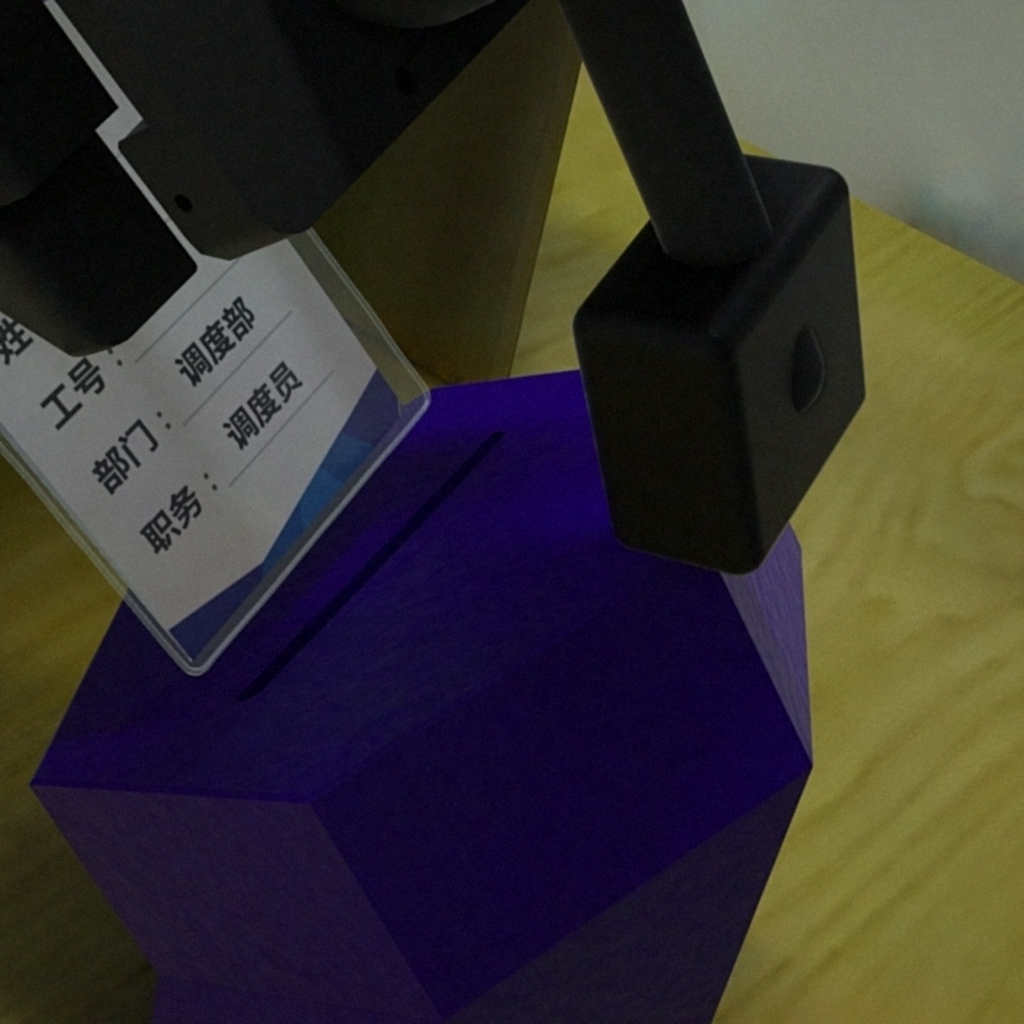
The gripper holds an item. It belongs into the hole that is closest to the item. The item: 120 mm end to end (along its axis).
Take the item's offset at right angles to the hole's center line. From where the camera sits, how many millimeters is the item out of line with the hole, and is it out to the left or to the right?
6.9 mm, to the left

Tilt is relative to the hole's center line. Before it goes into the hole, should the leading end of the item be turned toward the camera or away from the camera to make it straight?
away

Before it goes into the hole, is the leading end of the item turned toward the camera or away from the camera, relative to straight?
toward

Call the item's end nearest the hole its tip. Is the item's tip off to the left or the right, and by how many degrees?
The right, 7°
